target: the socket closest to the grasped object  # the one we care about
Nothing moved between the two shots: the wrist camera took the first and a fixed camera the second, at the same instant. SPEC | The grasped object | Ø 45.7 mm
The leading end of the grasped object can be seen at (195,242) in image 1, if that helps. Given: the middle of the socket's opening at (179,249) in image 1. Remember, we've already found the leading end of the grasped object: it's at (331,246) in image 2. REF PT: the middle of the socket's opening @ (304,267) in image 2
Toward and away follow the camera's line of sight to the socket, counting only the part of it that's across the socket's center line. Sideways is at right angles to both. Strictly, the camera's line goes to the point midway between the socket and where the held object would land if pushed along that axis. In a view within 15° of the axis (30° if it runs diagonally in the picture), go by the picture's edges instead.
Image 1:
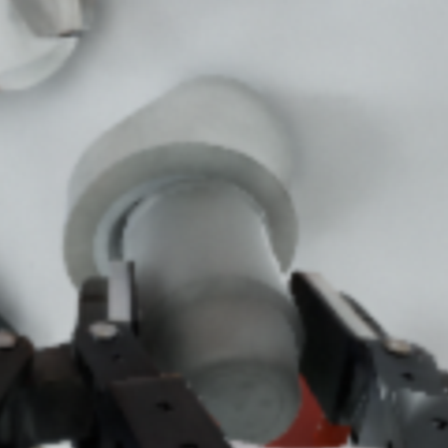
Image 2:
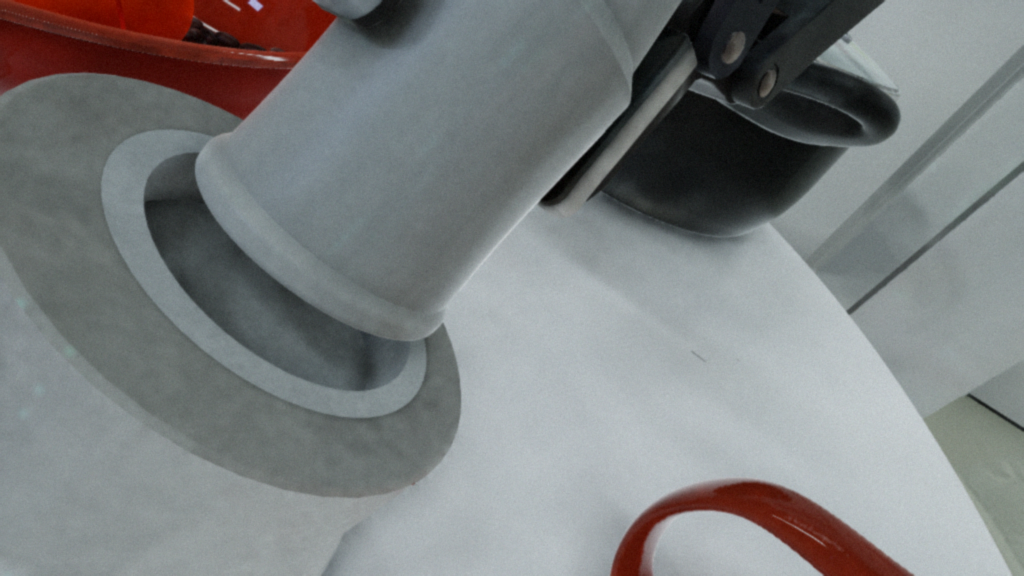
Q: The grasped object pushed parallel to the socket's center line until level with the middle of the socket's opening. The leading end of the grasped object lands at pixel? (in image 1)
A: (193,237)
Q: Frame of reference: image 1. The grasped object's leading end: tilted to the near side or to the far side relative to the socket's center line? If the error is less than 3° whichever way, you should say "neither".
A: far side
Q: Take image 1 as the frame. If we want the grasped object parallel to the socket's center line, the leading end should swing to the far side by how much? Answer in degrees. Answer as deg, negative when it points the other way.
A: -7
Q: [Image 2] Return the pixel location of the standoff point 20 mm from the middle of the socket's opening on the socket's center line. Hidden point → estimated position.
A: (392,187)
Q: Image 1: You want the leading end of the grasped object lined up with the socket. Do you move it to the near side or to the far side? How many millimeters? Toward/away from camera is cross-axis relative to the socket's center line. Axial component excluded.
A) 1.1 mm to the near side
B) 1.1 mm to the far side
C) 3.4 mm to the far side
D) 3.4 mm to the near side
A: C
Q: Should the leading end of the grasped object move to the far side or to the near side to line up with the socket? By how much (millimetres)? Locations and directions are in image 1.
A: 3.4 mm to the far side
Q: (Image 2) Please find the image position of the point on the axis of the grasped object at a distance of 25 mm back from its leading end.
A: (426,136)
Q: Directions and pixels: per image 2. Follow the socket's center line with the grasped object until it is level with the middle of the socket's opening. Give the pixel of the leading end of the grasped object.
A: (320,256)
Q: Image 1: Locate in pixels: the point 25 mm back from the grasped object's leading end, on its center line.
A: (205,286)
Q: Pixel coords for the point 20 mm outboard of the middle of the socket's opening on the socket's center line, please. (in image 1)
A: (187,289)
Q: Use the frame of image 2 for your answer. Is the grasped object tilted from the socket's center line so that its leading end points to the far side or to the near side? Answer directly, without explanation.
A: near side
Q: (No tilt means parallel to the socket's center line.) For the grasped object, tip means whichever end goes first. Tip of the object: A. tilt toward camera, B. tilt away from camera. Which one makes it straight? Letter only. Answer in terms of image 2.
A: B
